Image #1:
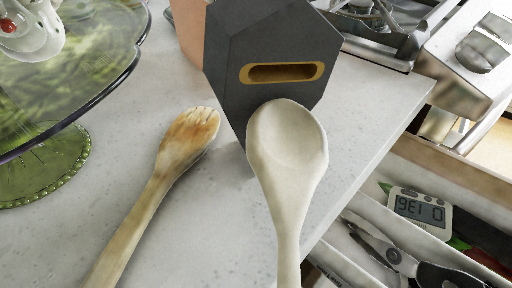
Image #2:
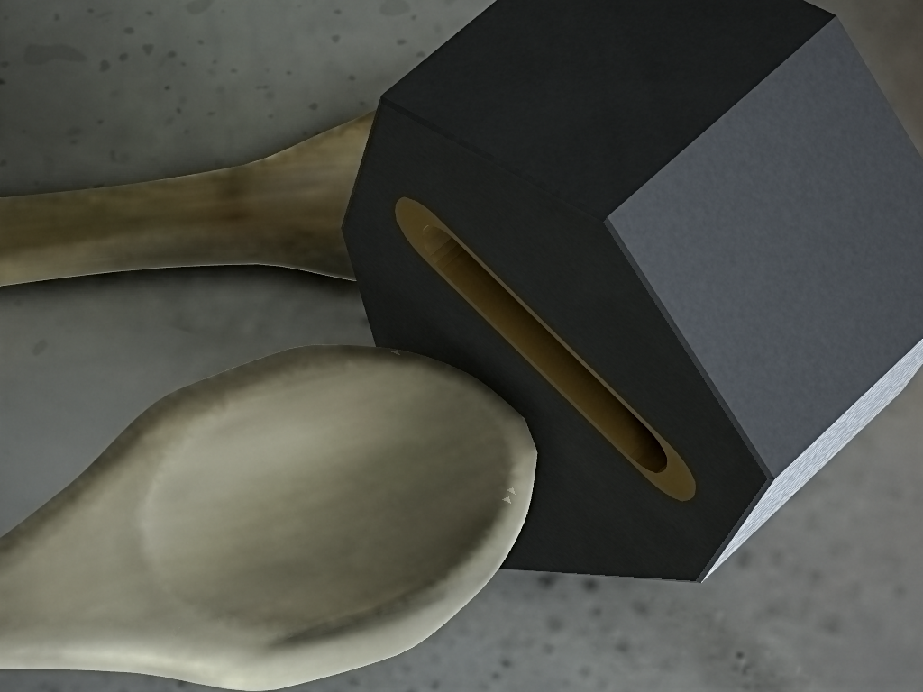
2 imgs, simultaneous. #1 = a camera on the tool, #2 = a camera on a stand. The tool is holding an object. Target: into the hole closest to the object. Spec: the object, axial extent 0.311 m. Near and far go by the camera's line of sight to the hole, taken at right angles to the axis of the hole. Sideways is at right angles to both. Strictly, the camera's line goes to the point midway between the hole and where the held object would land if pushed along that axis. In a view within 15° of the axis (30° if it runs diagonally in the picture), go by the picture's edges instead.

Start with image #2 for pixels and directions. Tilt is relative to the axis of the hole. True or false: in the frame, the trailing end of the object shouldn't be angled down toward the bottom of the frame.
False
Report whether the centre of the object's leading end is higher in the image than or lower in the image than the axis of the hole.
Lower
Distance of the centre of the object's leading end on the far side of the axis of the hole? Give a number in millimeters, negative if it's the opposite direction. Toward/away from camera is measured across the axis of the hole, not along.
21
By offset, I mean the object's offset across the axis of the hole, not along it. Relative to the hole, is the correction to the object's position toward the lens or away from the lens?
Toward the lens
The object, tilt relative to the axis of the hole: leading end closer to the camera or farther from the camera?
Closer
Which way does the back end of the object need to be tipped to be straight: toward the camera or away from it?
The back end needs to be tipped toward the camera.
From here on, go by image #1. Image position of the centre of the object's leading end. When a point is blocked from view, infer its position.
[285, 101]
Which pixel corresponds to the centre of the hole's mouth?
[284, 72]
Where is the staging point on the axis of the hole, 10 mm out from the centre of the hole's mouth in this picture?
[290, 80]
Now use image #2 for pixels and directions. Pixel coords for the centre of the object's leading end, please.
[531, 436]
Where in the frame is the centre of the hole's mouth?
[542, 348]
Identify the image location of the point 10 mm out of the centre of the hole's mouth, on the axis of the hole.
[500, 387]
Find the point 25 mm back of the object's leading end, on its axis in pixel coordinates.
[389, 483]
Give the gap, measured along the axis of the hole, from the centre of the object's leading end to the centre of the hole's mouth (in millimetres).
3
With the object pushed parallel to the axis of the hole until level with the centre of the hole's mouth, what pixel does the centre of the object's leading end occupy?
[543, 424]
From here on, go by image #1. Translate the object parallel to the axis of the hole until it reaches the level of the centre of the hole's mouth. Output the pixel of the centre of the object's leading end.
[284, 98]
